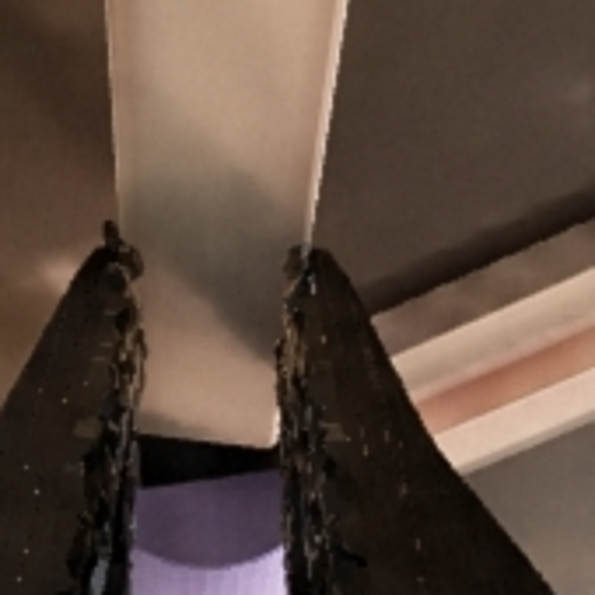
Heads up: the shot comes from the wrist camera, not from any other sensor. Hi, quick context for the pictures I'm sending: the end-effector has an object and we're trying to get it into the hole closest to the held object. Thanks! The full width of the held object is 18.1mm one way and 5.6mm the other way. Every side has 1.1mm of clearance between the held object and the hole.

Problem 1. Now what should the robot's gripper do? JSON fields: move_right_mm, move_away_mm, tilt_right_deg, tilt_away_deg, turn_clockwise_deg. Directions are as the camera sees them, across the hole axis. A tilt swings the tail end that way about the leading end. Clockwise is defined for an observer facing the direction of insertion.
{"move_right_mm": 0.4, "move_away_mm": -0.3, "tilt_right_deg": 0, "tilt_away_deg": 0, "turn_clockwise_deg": -17}
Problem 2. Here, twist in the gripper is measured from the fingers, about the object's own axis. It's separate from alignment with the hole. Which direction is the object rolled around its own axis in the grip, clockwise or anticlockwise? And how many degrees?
6° clockwise
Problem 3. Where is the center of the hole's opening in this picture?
[208, 451]
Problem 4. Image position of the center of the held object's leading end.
[207, 421]
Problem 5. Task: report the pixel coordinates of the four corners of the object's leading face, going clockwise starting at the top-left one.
[140, 393], [279, 409], [276, 448], [133, 432]
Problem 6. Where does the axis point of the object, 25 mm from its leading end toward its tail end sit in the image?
[212, 311]
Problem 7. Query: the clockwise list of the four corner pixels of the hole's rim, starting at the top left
[128, 435], [277, 414], [289, 465], [137, 488]
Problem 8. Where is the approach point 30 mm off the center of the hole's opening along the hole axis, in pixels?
[214, 328]
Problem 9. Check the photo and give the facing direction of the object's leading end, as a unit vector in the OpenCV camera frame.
[-0.03, 0.58, 0.82]
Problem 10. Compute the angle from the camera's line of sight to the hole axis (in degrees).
27
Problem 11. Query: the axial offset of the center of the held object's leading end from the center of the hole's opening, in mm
8.0
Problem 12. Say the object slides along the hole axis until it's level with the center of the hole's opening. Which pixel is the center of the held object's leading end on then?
[206, 449]
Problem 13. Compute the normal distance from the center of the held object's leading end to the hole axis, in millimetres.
0.4
